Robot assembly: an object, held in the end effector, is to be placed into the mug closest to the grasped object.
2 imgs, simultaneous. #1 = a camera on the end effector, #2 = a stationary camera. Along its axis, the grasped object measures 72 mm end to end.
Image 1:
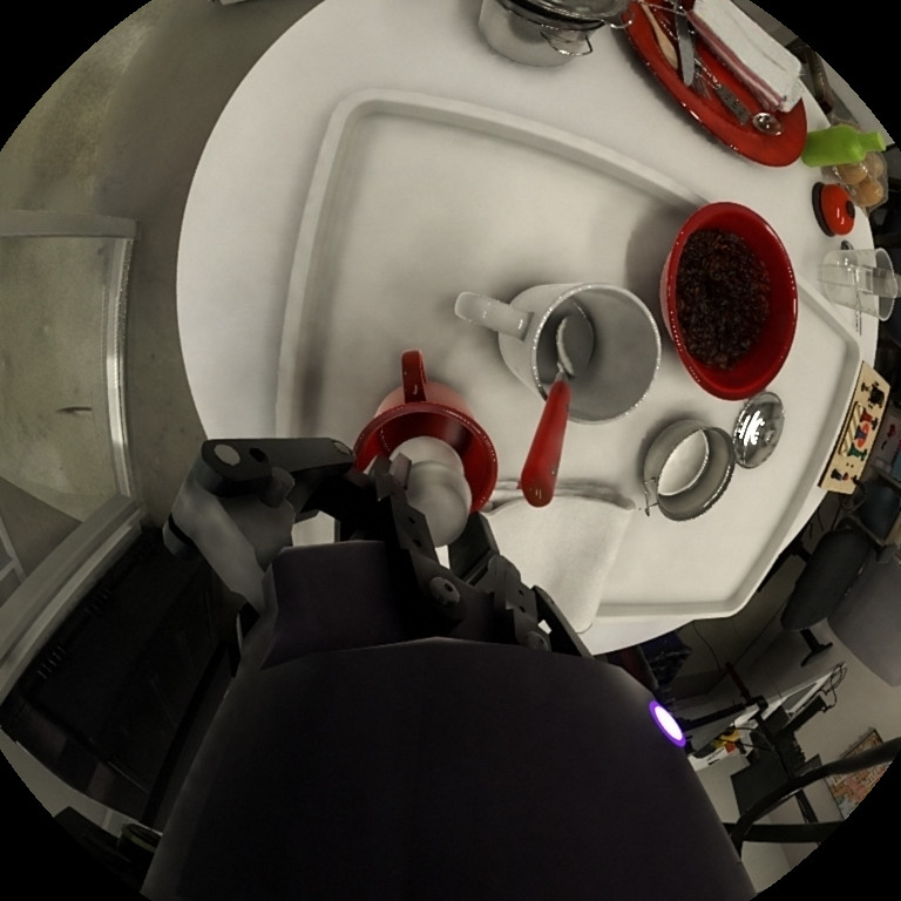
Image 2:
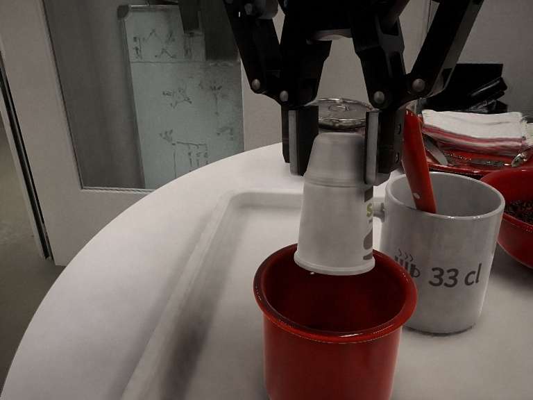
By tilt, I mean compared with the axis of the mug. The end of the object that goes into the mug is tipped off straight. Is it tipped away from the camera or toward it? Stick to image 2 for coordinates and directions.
toward

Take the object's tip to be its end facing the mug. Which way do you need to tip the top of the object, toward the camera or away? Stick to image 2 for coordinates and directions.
toward

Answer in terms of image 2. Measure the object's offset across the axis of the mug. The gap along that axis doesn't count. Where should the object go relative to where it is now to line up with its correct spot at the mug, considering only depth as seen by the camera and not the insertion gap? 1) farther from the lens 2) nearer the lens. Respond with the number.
2
